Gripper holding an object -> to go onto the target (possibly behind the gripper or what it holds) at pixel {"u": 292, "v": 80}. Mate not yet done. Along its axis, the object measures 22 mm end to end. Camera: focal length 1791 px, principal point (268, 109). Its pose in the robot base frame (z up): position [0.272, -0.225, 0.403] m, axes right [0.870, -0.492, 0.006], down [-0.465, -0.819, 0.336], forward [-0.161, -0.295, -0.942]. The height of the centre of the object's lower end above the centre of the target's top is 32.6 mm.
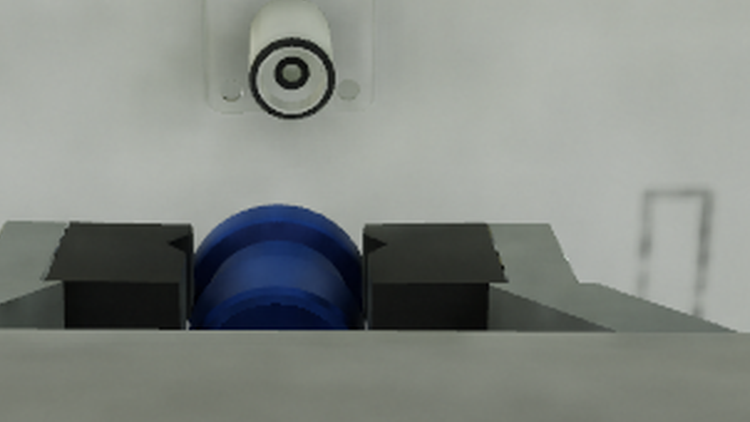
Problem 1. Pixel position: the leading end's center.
(278, 285)
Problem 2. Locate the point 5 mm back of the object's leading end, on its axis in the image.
(277, 312)
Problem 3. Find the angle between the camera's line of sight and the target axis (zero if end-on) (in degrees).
19°
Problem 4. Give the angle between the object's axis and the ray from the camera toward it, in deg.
25°
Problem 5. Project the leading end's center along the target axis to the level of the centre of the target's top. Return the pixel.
(274, 143)
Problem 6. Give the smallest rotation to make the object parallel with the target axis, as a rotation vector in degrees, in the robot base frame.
[1, 1, 0]
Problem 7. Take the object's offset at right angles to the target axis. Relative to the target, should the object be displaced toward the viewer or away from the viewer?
Toward the viewer
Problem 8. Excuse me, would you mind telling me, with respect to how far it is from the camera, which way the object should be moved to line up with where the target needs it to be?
Nearer the camera
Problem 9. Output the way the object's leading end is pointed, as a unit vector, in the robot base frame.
[0.02, -0.01, -1.00]
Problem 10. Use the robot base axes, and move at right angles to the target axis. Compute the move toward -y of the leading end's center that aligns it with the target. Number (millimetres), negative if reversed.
-4.8
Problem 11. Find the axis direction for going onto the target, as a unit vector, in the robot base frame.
[0.00, 0.00, -1.00]
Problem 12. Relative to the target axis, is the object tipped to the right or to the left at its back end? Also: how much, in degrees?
left, 1°
